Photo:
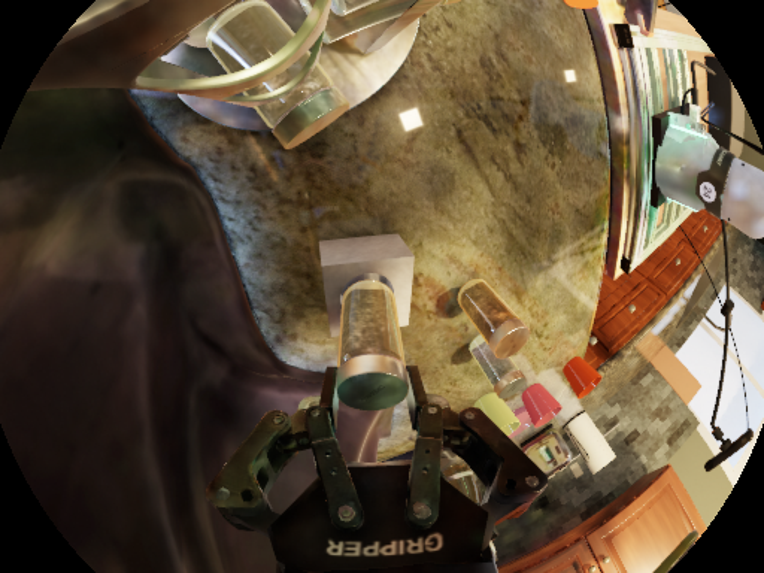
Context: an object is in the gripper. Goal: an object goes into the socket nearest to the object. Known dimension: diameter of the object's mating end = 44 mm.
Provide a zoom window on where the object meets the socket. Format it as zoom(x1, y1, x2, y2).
zoom(290, 240, 470, 420)
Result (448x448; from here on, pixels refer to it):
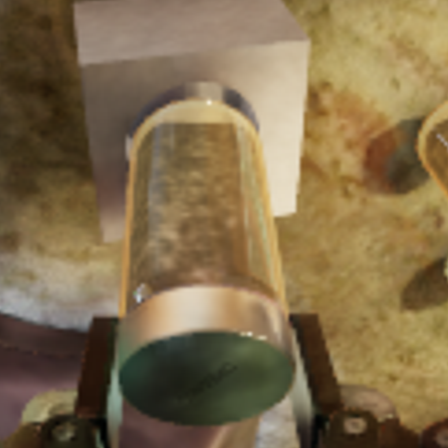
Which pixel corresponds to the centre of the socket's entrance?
[193, 141]
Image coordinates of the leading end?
[196, 150]
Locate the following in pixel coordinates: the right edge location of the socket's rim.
[257, 119]
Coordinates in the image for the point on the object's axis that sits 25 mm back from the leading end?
[198, 200]
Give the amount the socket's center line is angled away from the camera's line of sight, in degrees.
38
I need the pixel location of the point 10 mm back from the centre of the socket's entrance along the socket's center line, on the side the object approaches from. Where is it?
[199, 158]
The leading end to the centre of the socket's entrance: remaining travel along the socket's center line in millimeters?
5 mm
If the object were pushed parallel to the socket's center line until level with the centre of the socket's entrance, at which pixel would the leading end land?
[193, 141]
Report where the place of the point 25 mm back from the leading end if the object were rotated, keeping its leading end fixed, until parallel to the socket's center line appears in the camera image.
[212, 197]
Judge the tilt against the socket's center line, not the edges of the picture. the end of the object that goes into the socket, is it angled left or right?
right
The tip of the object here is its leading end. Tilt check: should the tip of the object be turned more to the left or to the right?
left
